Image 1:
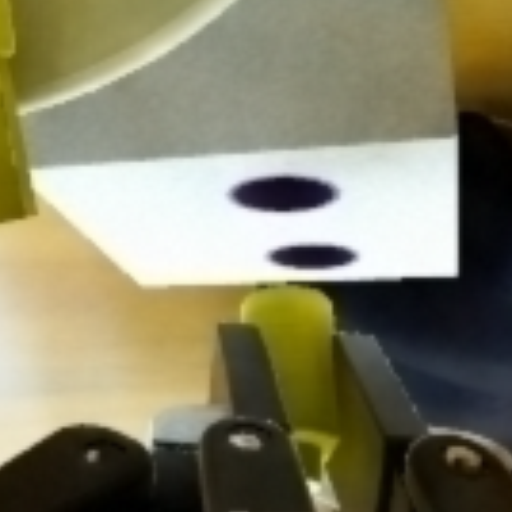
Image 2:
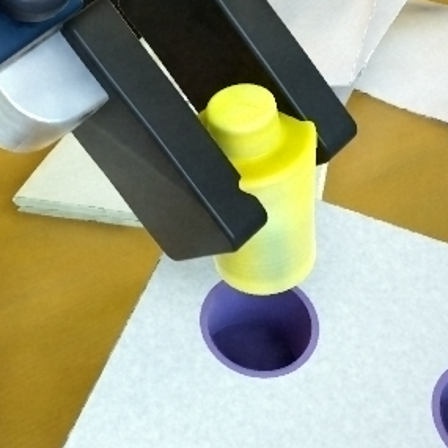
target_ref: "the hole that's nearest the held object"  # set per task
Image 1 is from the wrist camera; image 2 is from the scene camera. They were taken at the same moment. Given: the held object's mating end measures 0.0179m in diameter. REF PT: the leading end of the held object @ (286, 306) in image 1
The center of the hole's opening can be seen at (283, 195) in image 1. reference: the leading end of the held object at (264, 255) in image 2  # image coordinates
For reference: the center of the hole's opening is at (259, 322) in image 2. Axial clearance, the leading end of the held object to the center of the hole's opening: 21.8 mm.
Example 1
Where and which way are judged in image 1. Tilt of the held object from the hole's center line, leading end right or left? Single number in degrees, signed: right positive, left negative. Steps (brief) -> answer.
Leading end at (286, 306)
20 mm back along its center line: (290, 414)
If it were straight, that would be at (288, 422)
The difference has a component of 1.5 px right
At about 6.0 px/mm, that's 1.5 / 6.0 = 0.2 mm
Its tail end leans asin(0.2 / 20) = 1° that way, so its leading end points left
Answer: -1
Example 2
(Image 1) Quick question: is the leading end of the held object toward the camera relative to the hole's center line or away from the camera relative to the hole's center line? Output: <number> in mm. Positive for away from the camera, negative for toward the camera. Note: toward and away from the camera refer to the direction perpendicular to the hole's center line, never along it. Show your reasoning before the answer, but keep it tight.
Image 1: leading end at (286, 306), hole at (283, 195)
Image 2: leading end at (264, 255), hole at (259, 322)
Let g be the gap along the axis, d the offset away from image 1's camera, and s the offset to the right in image 1
s ≈ 0.2 mm
In image 1 it looks 19.9 mm out along the axis: 0.94 g + 0.34 d = 19.9
In image 2 it looks -1.6 mm across the axis (right is positive): 0.96 d + 0.28 s = -1.6
Solving: g = 21.8 mm, d = -1.7 mm
Answer: -1.7
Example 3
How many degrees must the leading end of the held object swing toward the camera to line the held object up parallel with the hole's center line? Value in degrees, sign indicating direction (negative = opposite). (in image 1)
14
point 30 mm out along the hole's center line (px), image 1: (286, 354)
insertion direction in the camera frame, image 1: [0.05, -0.93, 0.38]
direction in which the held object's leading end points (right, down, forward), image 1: [0.08, -0.80, 0.59]
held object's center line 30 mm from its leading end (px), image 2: (241, 115)
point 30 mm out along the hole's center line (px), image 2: (280, 233)
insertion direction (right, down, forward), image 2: [0.06, 0.58, 0.81]
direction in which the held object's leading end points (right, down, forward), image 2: [0.25, 0.68, 0.69]
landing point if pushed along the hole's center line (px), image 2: (251, 316)
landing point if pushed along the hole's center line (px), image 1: (284, 191)
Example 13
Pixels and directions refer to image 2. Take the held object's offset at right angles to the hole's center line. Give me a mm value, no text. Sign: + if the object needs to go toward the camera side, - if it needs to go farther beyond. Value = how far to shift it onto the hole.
0.7
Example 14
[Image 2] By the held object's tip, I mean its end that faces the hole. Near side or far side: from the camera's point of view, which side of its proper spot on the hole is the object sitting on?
Far side
